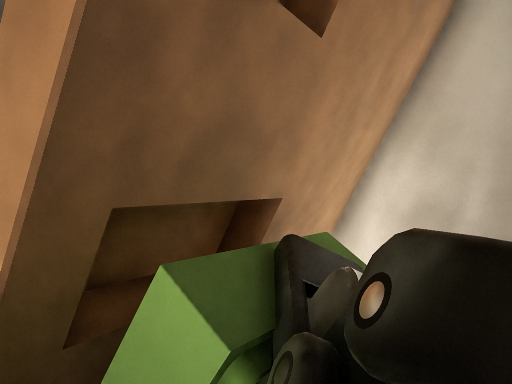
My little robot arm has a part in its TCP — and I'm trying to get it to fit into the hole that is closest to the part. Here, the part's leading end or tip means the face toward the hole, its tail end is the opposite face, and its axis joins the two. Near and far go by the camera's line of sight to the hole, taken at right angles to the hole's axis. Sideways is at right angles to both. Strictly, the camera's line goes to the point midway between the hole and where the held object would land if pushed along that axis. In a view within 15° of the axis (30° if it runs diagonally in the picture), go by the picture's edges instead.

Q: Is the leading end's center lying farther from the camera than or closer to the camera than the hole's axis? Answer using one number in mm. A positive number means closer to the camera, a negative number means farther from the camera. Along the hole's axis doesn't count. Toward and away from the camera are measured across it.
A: -2.4
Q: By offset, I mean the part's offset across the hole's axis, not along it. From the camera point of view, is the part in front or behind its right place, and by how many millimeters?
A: Behind, 2.4 mm
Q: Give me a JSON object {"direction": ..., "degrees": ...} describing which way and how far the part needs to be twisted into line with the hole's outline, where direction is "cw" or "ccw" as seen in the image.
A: {"direction": "cw", "degrees": 2.0}
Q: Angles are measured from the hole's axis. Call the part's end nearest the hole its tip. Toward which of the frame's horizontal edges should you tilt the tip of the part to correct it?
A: Toward the bottom edge
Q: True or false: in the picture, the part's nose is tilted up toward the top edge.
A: True
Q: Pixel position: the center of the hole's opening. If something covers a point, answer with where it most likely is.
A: (197, 256)
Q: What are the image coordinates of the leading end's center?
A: (237, 291)
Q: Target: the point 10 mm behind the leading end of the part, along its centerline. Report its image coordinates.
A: (263, 321)
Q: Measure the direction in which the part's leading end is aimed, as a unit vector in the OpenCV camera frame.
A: [-0.66, -0.58, 0.48]
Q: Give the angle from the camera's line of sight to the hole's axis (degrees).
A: 61.6
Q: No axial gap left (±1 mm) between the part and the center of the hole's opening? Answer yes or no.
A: No
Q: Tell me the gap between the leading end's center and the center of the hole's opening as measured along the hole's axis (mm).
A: 13.7
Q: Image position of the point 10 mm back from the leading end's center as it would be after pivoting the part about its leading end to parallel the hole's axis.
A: (267, 317)
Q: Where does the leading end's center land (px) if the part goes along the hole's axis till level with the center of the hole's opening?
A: (199, 260)
